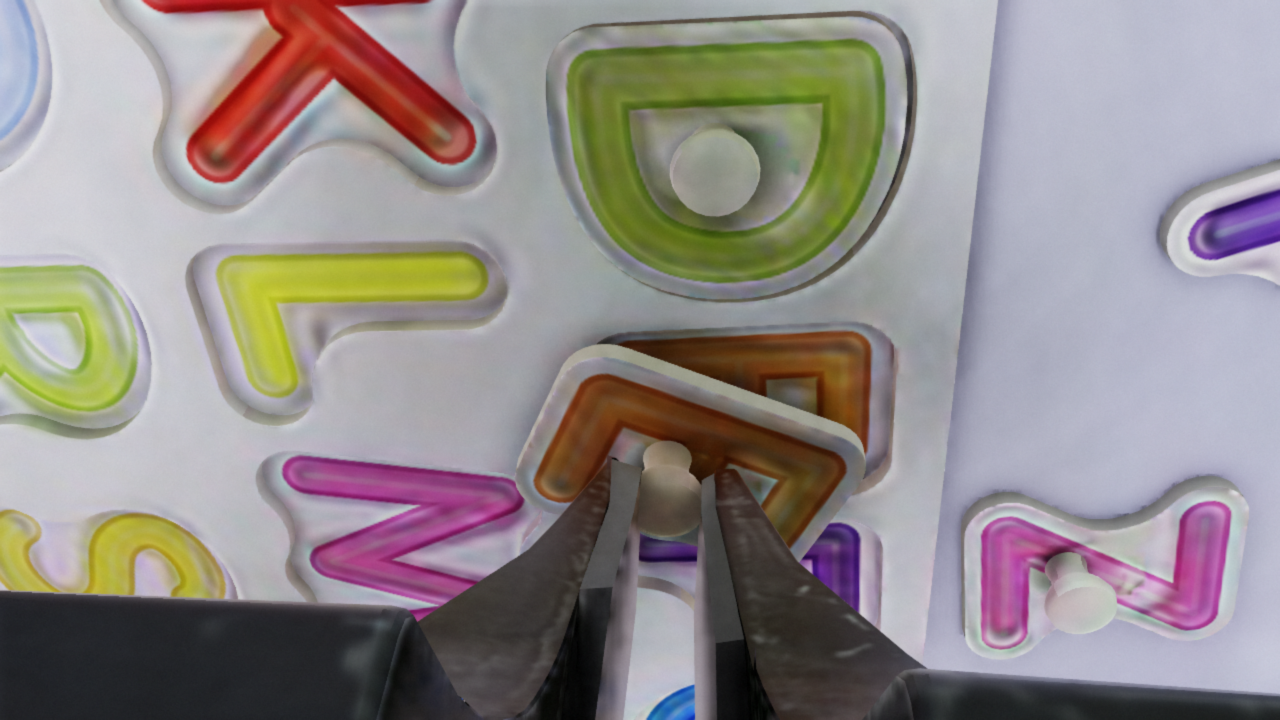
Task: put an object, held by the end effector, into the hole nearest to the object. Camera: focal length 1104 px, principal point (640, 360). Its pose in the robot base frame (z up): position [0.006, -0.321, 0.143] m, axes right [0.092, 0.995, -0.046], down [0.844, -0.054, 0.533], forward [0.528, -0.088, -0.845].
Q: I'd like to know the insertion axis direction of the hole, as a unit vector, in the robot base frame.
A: [0.00, 0.00, -1.00]
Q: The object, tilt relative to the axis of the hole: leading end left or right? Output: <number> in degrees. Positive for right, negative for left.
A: 1
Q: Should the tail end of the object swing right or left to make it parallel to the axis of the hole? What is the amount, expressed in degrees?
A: Right, 1°
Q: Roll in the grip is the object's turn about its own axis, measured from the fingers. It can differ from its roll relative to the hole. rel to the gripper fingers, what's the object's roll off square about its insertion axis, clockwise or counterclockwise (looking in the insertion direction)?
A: clockwise
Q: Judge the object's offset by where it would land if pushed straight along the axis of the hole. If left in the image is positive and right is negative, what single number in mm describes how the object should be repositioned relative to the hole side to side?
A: -7.7 mm
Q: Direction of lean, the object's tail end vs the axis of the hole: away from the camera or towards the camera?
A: Away
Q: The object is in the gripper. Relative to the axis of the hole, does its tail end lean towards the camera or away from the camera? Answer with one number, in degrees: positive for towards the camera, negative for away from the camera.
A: -6
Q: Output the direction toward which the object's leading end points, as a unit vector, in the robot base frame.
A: [-0.10, 0.02, -0.99]
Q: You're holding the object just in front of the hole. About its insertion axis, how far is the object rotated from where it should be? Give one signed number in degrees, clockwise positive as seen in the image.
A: +28°
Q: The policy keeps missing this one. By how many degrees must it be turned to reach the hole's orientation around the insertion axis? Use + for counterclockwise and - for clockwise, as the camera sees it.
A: 28°
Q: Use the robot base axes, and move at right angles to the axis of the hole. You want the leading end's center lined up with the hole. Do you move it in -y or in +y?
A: +y
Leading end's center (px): (688, 461)
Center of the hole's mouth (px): (739, 417)
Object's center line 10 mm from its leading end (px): (686, 512)
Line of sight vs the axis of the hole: 35°
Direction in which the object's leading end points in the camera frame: [0.05, -0.62, 0.79]
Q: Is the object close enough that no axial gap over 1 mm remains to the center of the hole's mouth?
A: No
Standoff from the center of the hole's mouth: 10.8 mm
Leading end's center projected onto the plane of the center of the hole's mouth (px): (688, 417)
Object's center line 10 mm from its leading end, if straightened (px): (687, 506)
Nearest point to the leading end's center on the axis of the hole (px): (742, 461)
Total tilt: 6°
